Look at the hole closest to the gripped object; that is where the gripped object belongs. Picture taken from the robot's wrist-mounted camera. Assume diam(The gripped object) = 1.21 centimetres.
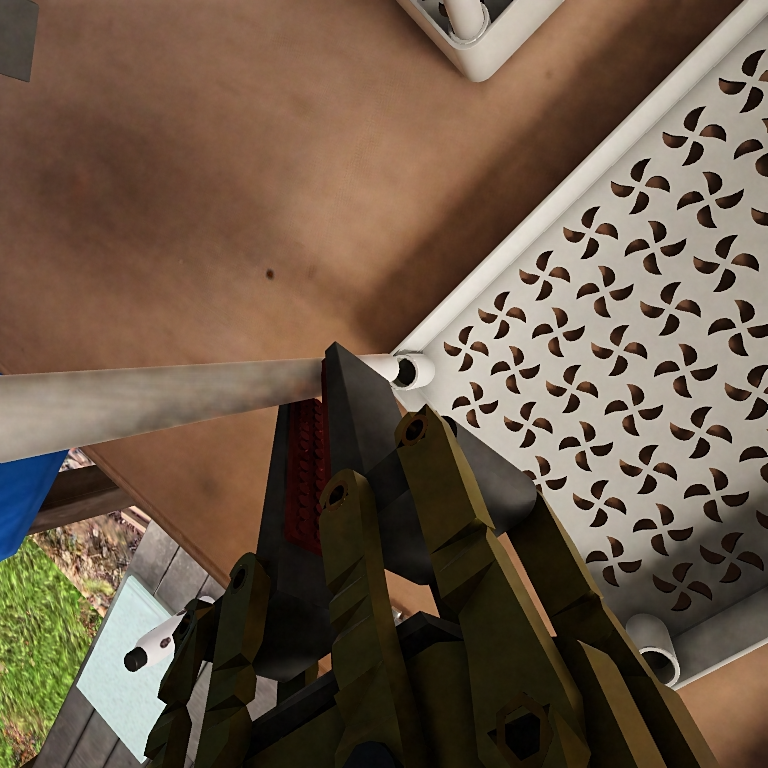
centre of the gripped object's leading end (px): (385, 368)
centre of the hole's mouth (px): (401, 372)
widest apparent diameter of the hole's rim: 28 px
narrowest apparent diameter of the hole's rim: 26 px
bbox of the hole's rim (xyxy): [388, 358, 415, 386]
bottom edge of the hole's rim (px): (403, 386)
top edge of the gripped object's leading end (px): (384, 353)
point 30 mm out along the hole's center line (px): (374, 376)
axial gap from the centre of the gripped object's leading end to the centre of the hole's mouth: 10.1 mm
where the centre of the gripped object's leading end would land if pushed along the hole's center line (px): (394, 367)
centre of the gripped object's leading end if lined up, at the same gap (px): (393, 373)

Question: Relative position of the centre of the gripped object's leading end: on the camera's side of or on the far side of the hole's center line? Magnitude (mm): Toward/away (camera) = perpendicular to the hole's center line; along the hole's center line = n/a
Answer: 3.1 mm to the far side

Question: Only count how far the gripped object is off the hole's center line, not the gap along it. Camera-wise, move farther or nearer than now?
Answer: Nearer

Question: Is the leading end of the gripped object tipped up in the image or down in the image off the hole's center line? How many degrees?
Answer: 0.7° up

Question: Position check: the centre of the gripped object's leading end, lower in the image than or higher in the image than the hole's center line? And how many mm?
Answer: 2.6 mm higher

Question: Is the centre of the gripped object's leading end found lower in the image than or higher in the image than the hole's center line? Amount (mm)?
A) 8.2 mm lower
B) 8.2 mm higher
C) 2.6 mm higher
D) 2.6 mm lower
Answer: C
